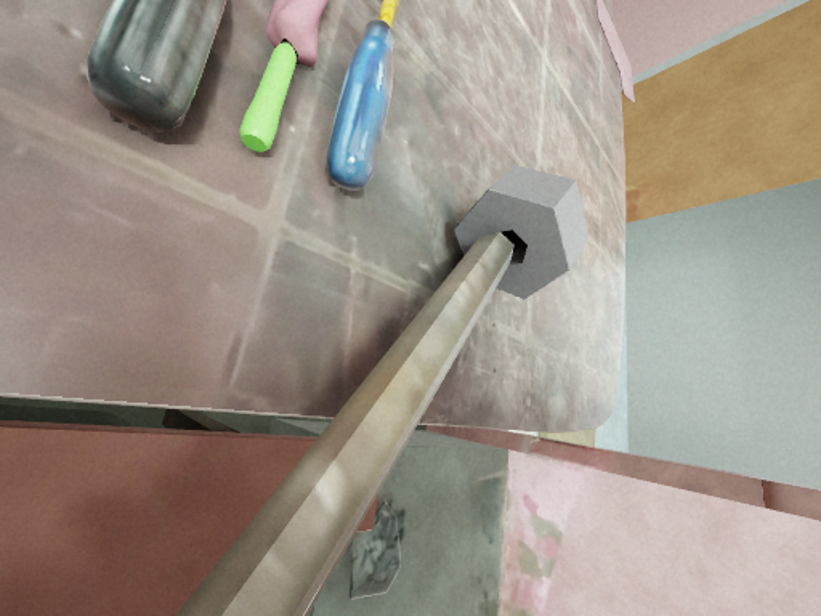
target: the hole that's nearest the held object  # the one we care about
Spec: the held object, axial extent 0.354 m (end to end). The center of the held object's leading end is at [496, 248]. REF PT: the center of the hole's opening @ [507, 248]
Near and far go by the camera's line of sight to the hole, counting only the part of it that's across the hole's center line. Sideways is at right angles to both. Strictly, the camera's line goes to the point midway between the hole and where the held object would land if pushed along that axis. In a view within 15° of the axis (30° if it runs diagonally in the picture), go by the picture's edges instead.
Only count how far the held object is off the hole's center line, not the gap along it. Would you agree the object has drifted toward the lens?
No
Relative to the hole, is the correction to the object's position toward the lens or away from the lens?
Toward the lens
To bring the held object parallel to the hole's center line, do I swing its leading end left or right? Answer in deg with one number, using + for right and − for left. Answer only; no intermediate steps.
4
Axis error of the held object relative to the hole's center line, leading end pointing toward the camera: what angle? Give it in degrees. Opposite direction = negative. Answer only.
-7
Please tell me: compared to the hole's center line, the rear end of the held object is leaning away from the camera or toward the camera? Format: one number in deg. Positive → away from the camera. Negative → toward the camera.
-7
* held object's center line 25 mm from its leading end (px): [482, 269]
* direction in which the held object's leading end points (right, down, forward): [0.46, -0.54, 0.71]
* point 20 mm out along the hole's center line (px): [492, 266]
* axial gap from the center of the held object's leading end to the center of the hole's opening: 0.0032 m
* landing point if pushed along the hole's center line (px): [498, 245]
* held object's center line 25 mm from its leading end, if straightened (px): [476, 270]
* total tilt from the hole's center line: 8 degrees
